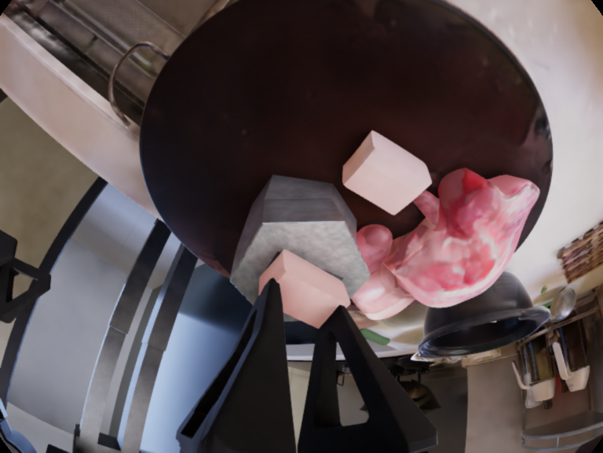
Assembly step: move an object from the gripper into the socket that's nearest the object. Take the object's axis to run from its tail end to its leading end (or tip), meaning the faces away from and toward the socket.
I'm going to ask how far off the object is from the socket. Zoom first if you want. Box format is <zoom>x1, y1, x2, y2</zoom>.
<zoom>200, 170, 380, 350</zoom>
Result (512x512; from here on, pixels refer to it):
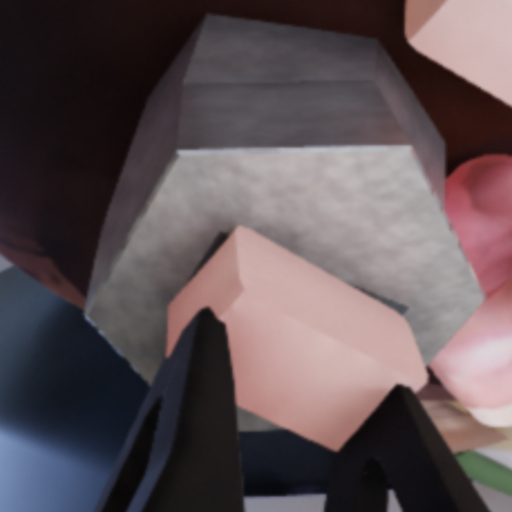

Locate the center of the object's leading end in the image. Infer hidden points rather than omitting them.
[290, 308]

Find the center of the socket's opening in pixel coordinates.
[290, 311]

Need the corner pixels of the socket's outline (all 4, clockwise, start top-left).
[224, 224], [410, 307], [346, 382], [167, 313]

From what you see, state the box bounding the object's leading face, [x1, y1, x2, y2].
[170, 216, 404, 382]

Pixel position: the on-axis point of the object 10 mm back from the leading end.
[297, 345]

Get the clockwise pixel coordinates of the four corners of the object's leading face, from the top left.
[242, 216], [404, 315], [331, 382], [170, 297]

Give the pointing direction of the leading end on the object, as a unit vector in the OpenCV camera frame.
[-0.11, -0.46, 0.88]

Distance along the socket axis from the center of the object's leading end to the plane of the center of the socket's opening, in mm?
2.1 mm

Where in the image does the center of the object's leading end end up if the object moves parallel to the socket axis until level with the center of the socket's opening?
[289, 301]

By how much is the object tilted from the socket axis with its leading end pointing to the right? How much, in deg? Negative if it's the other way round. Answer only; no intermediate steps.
0

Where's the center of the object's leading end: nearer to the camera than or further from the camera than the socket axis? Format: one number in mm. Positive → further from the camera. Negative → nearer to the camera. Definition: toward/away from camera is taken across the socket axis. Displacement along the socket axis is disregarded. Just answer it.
-2.5

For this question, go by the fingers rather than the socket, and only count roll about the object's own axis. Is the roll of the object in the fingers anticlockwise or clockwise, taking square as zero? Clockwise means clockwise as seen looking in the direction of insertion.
Clockwise

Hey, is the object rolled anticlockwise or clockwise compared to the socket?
Clockwise

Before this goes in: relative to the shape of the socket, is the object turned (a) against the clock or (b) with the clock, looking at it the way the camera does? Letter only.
b
